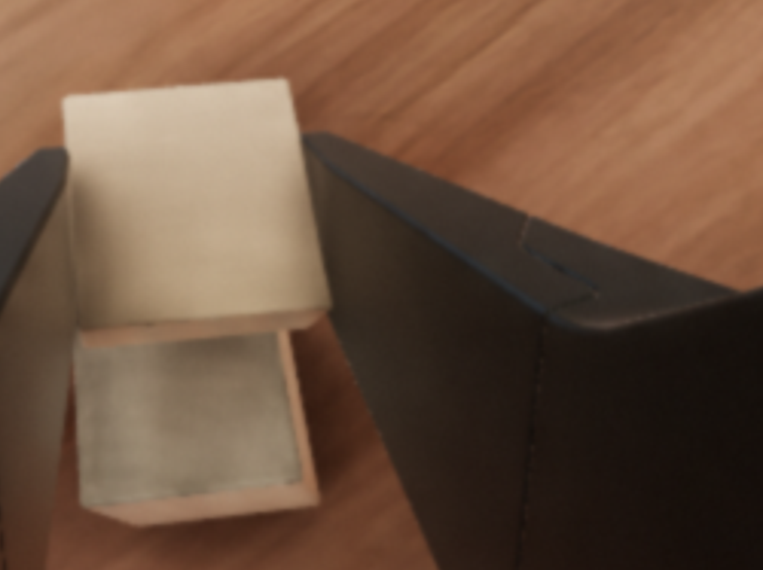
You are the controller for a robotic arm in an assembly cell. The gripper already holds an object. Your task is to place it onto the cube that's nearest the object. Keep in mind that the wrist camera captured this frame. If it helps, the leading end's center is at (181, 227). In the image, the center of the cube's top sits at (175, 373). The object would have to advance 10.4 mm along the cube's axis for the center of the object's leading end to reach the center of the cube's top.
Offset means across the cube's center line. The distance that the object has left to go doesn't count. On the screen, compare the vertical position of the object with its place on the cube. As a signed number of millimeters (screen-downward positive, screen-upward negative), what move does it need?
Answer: +16.0 mm

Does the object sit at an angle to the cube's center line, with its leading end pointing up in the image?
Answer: yes

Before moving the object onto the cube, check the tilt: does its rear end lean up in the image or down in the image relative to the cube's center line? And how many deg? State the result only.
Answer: down, 6°

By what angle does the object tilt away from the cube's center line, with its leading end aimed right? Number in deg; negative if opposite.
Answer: -13

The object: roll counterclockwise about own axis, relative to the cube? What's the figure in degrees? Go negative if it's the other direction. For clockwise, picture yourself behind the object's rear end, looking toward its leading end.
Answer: 0

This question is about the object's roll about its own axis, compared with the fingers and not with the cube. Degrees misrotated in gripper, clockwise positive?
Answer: -2°

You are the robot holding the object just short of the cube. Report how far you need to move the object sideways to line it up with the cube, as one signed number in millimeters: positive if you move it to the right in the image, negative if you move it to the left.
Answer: -3.8 mm

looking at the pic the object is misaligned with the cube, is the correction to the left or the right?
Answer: to the left

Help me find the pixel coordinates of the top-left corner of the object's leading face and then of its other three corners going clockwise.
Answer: (67, 137), (270, 120), (310, 329), (82, 349)

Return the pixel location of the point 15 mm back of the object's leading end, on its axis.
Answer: (189, 196)

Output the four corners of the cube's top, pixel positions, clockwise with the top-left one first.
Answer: (68, 280), (262, 250), (305, 486), (78, 509)

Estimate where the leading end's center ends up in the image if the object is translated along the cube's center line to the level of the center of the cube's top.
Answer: (194, 253)
